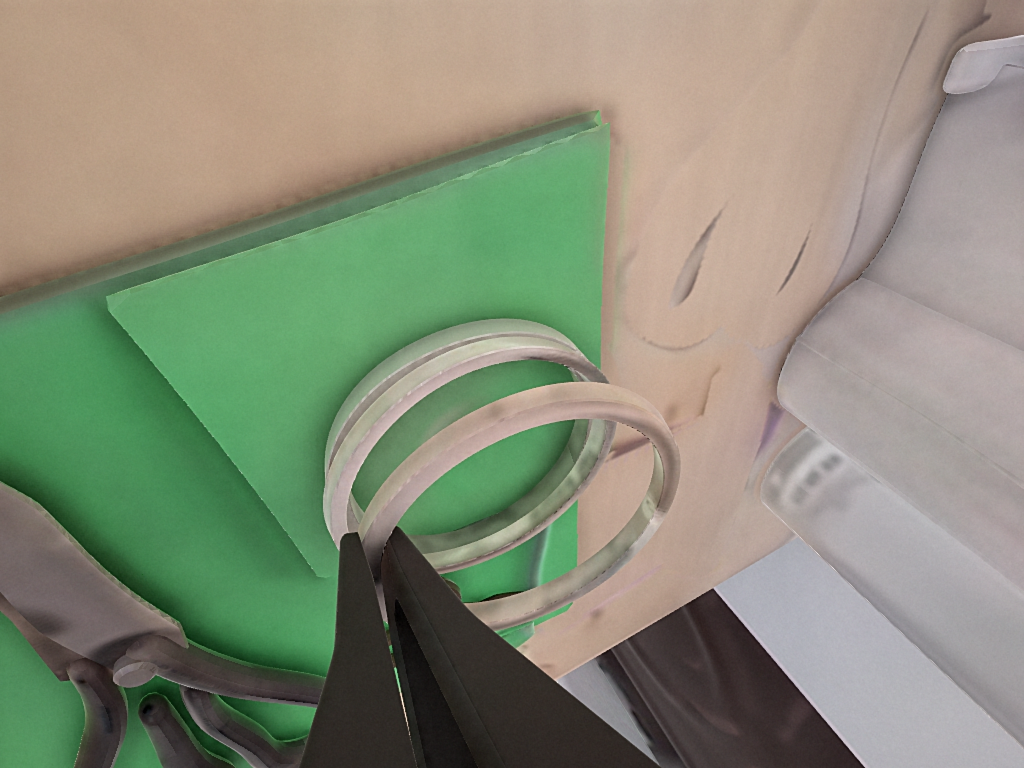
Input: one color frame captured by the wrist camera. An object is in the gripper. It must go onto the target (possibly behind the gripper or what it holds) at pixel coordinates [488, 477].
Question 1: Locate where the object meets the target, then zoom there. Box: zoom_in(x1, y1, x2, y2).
zoom_in(130, 110, 750, 730)
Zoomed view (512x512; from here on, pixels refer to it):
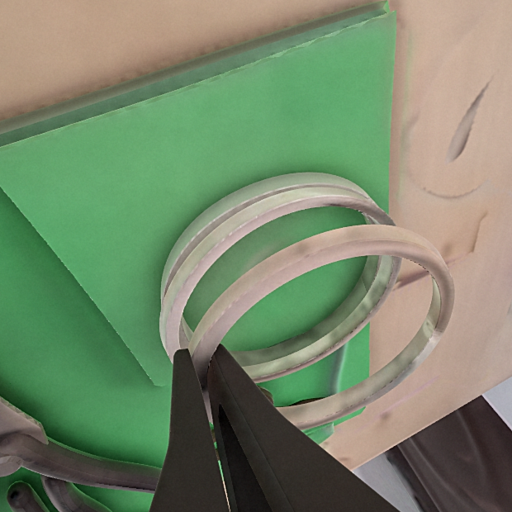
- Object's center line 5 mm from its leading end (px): (334,348)
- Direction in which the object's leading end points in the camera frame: [-0.37, -0.60, 0.70]
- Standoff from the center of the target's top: 17.3 mm
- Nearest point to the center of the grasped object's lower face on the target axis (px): (318,341)
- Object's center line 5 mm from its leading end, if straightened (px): (335,347)
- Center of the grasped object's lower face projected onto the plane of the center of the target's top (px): (304,298)
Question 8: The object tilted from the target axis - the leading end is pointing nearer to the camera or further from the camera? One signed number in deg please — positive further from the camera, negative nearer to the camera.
0
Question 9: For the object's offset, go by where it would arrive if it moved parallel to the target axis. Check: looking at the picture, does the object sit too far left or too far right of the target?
Too far right
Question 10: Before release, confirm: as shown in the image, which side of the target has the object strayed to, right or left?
Right
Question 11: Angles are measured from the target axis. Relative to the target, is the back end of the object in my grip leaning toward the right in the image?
No
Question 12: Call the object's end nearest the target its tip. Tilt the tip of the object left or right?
Left
